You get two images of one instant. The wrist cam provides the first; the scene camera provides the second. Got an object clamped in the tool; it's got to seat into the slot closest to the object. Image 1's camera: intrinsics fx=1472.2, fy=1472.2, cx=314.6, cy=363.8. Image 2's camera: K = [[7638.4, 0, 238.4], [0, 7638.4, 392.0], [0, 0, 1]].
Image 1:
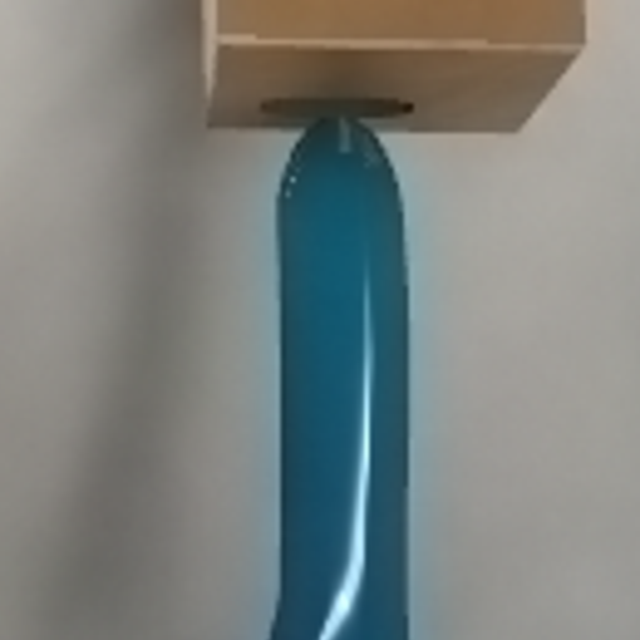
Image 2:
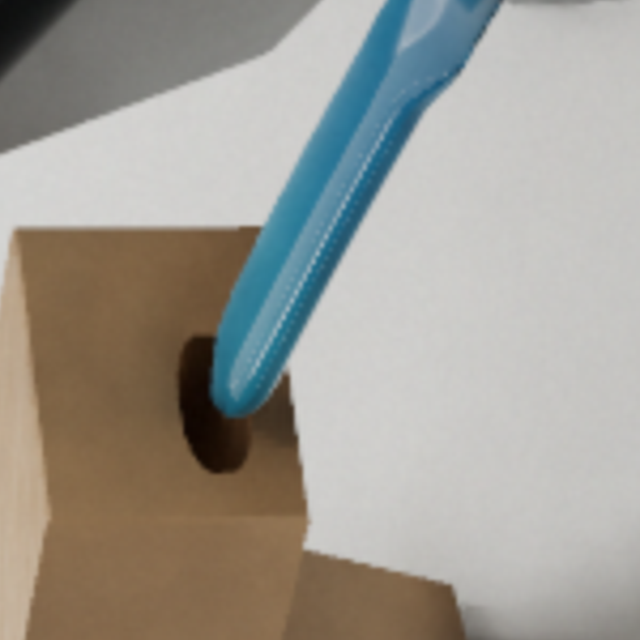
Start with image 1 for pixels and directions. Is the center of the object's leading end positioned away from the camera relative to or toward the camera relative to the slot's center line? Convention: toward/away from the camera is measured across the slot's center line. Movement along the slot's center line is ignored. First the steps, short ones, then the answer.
Image 1: leading end at (338, 118), slot at (336, 108)
Image 2: leading end at (222, 396), slot at (214, 403)
Let g be the gap along the axis, d the offset away from image 1's camera, and s the offset to the right in image 1
s ≈ 0.1 mm
In image 1 it looks 0.9 mm out along the axis: 0.94 g + 0.33 d = 0.9
In image 2 it looks 0.6 mm across the axis (right is positive): 0.92 d - 0.4 s = 0.6
Solving: g = 0.7 mm, d = 0.7 mm
Answer: away

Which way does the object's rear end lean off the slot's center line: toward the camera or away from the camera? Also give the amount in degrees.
away, 11°

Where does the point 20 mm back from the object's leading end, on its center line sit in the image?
(341, 335)

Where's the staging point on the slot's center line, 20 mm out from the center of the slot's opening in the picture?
(342, 322)

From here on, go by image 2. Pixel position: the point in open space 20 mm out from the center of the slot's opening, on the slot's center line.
(245, 256)

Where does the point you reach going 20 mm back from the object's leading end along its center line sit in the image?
(301, 248)

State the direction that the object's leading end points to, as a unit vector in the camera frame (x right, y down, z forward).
[-0.32, 0.60, 0.73]

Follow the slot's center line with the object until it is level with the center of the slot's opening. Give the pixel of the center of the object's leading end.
(221, 401)

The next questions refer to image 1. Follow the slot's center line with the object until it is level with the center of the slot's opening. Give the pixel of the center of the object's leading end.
(338, 110)

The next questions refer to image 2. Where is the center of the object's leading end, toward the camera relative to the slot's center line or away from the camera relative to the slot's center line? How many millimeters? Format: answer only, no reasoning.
away, 0.4 mm

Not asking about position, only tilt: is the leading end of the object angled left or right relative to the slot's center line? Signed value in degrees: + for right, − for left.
-11

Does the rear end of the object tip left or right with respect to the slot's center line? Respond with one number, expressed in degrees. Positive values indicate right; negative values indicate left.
11
